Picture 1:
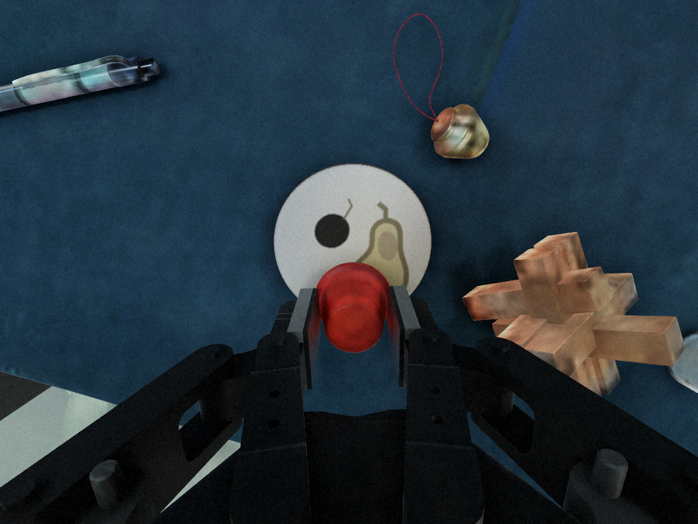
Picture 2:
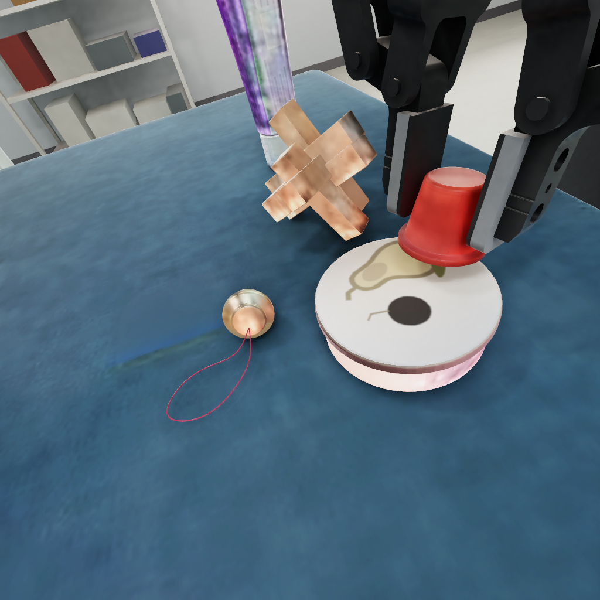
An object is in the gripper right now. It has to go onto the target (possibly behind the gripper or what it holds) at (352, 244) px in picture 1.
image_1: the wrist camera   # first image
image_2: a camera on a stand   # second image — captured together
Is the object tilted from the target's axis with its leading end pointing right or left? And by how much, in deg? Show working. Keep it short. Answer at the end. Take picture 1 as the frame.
Leading end at (353, 298)
20 mm back along its center line: (353, 320)
If it were straight, that would be at (354, 312)
The difference has a component of 0.8 px left
At about 2.6 px/mm, that's 0.8 / 2.6 = 0.3 mm
Its rear end leans asin(0.3 / 20) = 1° that way, so its leading end points right
=> right, 1 degree
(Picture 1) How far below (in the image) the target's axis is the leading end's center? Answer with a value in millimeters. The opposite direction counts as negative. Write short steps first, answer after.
Leading end at (353, 298), target at (352, 244)
Gap along the axis ≈ 10.5 mm
Pushed straight on, it lands at (352, 292)
Its miss has a component of 47.3 px down in the image
Scale that way ≈ 2.16 px/mm
Offset = 47.3 / 2.16 = 21.9 mm
=> 21.9
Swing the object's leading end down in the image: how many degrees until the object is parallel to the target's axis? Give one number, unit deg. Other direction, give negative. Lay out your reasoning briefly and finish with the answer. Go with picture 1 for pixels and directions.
Leading end at (353, 298)
20 mm back along its center line: (353, 320)
If it were straight, that would be at (354, 312)
The difference has a component of 8.2 px down in the image
At about 2.5 px/mm, that's 8.2 / 2.5 = 3.3 mm
Its rear end leans asin(3.3 / 20) = 9° that way, so its leading end points up in the image
=> 9
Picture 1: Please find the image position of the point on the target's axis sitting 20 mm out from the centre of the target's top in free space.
(354, 251)
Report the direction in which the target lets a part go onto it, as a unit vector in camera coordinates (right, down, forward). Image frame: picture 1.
[-0.01, -0.18, 0.98]
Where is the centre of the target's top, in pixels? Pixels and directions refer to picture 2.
(401, 289)
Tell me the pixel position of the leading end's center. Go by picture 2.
(440, 242)
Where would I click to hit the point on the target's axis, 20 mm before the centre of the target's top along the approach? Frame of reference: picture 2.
(402, 250)
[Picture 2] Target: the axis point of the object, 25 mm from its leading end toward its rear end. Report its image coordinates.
(456, 181)
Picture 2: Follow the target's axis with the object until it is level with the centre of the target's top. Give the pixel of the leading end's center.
(438, 262)
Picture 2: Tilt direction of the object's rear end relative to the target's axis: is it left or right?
right
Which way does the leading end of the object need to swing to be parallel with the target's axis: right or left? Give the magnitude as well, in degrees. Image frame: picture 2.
right, 6 degrees
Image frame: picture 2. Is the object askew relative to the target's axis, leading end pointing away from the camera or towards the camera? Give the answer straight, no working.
towards
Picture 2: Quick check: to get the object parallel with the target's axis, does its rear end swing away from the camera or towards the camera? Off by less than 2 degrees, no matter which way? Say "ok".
towards
